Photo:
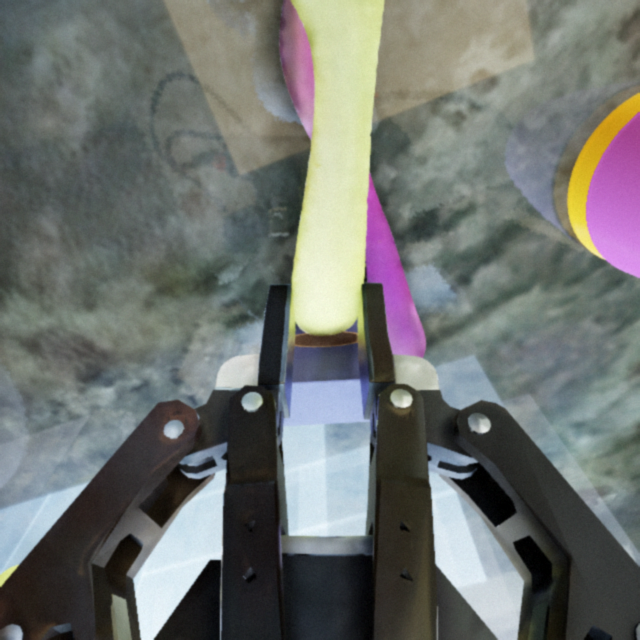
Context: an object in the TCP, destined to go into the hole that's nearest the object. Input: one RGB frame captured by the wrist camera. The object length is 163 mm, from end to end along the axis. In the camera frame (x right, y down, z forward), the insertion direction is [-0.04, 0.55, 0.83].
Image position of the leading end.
(325, 334)

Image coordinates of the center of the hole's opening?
(325, 339)

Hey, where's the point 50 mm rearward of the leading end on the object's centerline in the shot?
(330, 225)

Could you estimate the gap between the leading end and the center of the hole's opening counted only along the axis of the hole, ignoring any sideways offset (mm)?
3.4 mm

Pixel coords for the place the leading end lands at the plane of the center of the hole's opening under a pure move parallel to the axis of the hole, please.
(324, 339)

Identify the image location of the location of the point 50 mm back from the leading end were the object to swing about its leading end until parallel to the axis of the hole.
(333, 234)

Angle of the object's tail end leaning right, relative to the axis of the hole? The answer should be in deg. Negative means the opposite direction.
-1

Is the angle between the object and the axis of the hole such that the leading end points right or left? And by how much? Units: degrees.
right, 1 degree

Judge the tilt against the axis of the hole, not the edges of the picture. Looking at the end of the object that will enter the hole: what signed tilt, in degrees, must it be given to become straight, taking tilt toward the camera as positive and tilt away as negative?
-4°
